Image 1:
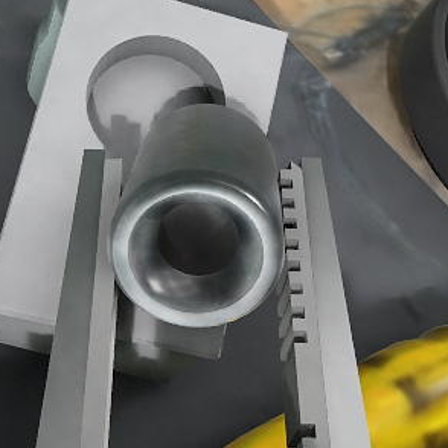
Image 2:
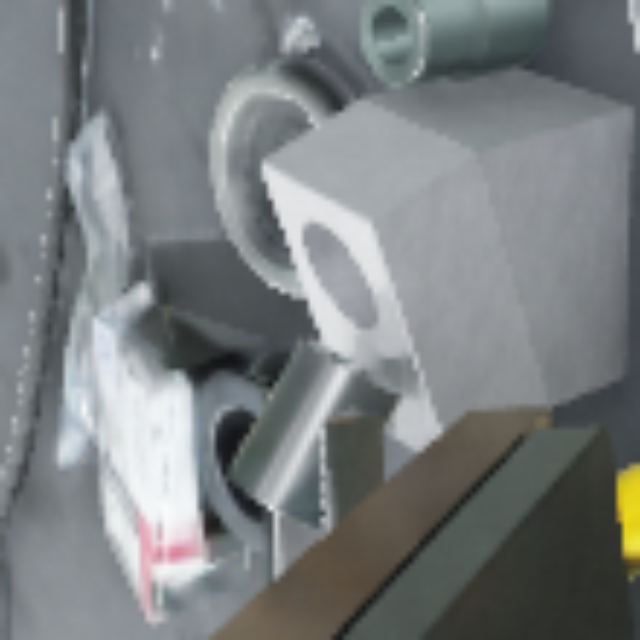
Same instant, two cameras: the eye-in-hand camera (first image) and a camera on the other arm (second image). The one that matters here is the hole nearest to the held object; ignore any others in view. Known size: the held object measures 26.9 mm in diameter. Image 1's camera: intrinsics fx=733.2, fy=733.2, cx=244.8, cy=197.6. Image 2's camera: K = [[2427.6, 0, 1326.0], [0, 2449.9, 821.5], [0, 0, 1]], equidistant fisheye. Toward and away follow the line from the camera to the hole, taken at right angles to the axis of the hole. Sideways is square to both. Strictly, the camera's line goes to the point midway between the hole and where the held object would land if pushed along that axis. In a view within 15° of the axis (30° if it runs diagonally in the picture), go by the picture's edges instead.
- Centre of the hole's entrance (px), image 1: (157, 101)
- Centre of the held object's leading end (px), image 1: (206, 171)
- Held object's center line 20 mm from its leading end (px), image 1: (201, 214)
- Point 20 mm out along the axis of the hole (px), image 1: (166, 67)
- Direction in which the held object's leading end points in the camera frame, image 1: [0.00, -0.40, 0.92]
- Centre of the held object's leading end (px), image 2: (352, 366)
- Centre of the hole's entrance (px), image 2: (339, 275)
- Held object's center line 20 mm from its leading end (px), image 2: (309, 444)
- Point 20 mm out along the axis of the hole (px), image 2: (269, 322)
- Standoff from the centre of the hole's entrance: 9.7 mm
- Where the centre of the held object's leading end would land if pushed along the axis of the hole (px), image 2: (385, 343)
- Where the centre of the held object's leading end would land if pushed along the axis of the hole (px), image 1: (199, 181)
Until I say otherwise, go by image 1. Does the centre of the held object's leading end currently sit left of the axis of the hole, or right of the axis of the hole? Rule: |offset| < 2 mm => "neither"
Right
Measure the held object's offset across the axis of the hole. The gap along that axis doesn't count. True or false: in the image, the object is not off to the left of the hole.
True
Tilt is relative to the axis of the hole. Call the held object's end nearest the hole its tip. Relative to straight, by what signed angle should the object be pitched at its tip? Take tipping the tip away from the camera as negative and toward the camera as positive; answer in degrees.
+35°
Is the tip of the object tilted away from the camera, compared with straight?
Yes
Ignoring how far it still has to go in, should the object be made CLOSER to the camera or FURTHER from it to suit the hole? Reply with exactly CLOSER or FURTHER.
FURTHER
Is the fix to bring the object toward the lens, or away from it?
Away from the lens, 12.0 mm.
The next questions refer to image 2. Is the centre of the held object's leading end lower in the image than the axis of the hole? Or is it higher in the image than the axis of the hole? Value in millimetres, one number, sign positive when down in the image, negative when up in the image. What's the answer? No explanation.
18.8
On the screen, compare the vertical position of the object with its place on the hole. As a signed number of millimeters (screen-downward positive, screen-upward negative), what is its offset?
+18.8 mm
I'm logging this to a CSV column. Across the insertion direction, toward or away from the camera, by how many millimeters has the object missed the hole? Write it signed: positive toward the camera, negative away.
2.0
